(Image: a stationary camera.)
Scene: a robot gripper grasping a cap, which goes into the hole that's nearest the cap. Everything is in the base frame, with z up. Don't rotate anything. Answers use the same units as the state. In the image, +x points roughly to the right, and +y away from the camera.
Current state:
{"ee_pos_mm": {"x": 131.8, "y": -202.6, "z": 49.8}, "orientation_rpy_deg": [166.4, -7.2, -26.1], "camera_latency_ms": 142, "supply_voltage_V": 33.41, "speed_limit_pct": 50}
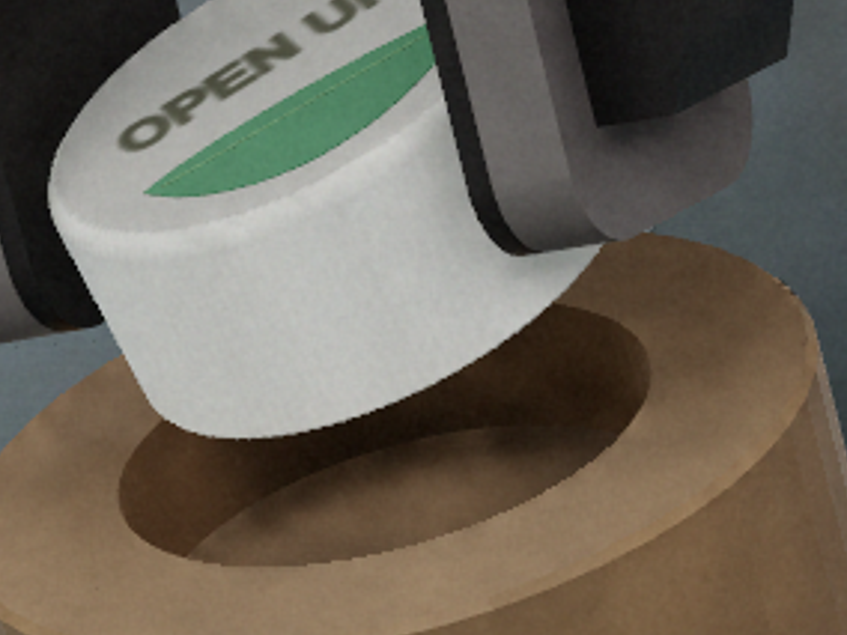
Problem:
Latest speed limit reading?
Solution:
50%

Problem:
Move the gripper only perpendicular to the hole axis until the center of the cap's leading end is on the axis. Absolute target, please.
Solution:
{"x": 129.0, "y": -201.0, "z": 49.8}

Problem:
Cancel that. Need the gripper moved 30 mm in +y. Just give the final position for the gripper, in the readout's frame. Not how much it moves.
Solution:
{"x": 131.8, "y": -172.6, "z": 49.8}
